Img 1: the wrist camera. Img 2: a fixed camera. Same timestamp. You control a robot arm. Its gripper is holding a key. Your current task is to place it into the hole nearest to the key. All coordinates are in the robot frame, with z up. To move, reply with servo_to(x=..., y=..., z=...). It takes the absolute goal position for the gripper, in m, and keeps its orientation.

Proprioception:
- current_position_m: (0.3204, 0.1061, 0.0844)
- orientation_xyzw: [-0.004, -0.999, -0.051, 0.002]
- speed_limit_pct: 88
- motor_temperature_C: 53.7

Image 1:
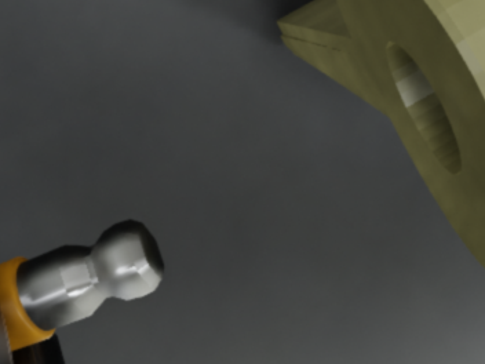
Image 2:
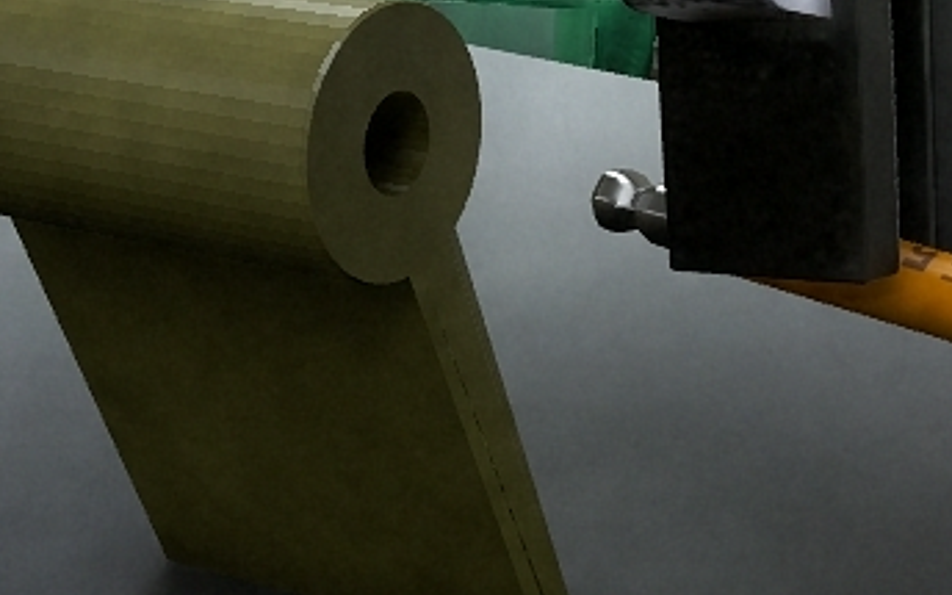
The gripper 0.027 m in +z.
servo_to(x=0.3204, y=0.1061, z=0.1114)

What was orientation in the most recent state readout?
[-0.004, -0.999, -0.051, 0.002]
